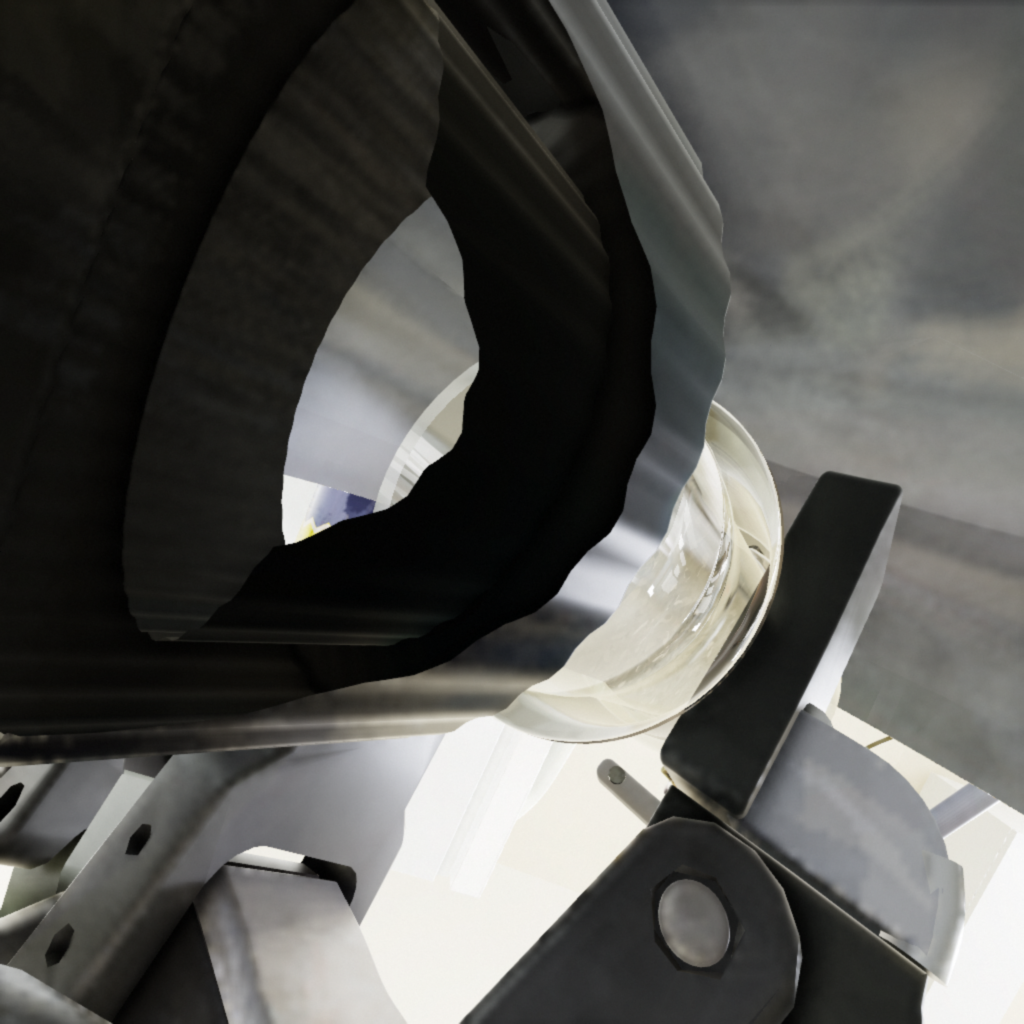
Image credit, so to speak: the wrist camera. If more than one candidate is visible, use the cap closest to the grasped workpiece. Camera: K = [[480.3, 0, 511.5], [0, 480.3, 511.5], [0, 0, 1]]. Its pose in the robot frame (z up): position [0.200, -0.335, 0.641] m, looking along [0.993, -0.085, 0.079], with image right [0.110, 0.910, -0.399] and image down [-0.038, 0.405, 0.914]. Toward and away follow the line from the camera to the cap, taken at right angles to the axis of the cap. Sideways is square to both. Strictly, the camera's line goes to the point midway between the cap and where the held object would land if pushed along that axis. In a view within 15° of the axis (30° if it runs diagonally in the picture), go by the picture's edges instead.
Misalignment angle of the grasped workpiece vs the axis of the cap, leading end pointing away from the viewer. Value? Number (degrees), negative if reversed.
0

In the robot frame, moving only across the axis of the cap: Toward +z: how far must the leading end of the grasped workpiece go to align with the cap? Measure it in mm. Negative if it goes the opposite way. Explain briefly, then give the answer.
Move toward the bottom of the picture ≈ -2.7 mm, along [0.00, -0.01, 1.00]
Move away from the viewer ≈ 0.3 mm, along [0.61, -0.79, -0.01]
z: -2.7 × 1.0 + 0.3 × -0.01 = -2.7 mm
Answer: -2.7

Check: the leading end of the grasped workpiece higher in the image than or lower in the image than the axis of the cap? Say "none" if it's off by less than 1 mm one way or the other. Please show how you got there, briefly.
Leading end at [498, 479], cap at [415, 406]
Gap along the axis ≈ 10.5 mm
Pushed straight in, it lands at [402, 441]
Its miss has a component of 36.8 px toward the bottom of the picture
Scale that way ≈ 13.76 px/mm
Offset = 36.8 / 13.76 = 2.7 mm
Answer: Lower

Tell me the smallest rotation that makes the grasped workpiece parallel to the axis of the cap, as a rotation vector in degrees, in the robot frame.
[-7, 9, 0]

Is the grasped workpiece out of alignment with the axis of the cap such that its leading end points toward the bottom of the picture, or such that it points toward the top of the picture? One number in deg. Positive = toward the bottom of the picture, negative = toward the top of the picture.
-12

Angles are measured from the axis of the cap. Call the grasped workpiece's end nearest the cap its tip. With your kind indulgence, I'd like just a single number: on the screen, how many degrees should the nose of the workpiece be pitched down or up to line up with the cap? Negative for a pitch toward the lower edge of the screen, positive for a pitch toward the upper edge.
-12°

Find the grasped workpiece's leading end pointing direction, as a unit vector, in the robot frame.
[-0.78, -0.60, -0.21]

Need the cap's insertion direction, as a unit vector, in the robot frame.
[-0.79, -0.61, 0.00]

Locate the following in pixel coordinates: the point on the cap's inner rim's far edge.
[316, 367]

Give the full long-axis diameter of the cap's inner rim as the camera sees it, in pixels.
574 px

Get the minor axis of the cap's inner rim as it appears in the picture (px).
328 px

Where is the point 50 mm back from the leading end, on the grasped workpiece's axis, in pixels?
[669, 615]

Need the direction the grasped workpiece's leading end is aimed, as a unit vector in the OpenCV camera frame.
[-0.55, -0.40, -0.74]

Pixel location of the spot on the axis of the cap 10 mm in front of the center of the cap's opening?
[504, 449]

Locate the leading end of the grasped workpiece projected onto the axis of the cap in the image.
[508, 451]
